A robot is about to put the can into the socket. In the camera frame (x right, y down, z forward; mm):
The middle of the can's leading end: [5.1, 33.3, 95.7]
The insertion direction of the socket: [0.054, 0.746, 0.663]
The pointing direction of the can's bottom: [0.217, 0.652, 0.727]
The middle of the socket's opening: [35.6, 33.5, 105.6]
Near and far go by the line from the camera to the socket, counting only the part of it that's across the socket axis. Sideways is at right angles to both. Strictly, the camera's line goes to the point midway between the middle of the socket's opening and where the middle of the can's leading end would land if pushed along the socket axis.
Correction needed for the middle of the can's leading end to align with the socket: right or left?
right
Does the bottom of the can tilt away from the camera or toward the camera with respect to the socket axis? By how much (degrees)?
away, 9°
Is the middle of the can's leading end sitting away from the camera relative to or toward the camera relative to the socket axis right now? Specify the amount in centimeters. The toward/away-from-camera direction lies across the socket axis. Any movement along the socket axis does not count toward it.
toward, 1.54 cm
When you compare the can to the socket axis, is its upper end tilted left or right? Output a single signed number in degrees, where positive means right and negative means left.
-7
